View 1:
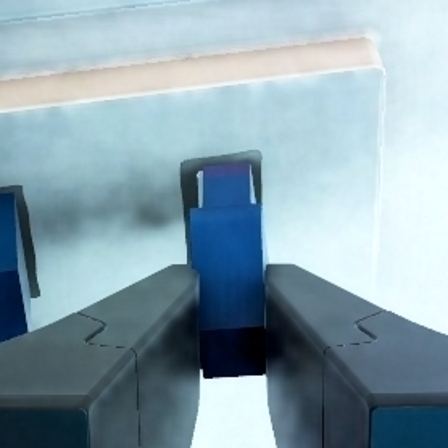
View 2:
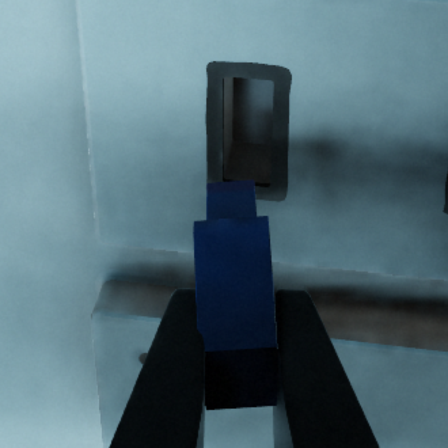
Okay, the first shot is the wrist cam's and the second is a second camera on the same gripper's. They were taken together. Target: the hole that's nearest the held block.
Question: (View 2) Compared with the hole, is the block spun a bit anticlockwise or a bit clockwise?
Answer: anticlockwise

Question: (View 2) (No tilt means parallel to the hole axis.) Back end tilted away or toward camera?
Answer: toward

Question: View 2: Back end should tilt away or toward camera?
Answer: away

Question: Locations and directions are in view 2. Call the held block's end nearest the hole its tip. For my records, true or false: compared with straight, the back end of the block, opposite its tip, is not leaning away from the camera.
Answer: True

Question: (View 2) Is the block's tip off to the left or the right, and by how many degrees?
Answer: The left, 9°

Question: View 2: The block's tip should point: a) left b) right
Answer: b

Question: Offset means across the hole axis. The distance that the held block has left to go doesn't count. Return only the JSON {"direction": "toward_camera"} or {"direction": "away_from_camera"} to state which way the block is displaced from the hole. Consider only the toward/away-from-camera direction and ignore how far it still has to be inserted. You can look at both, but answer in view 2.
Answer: {"direction": "away_from_camera"}

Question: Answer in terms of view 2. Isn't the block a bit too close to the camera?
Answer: No

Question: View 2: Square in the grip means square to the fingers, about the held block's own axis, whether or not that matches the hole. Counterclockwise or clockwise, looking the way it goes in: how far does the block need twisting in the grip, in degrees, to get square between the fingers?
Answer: clockwise, 6 degrees
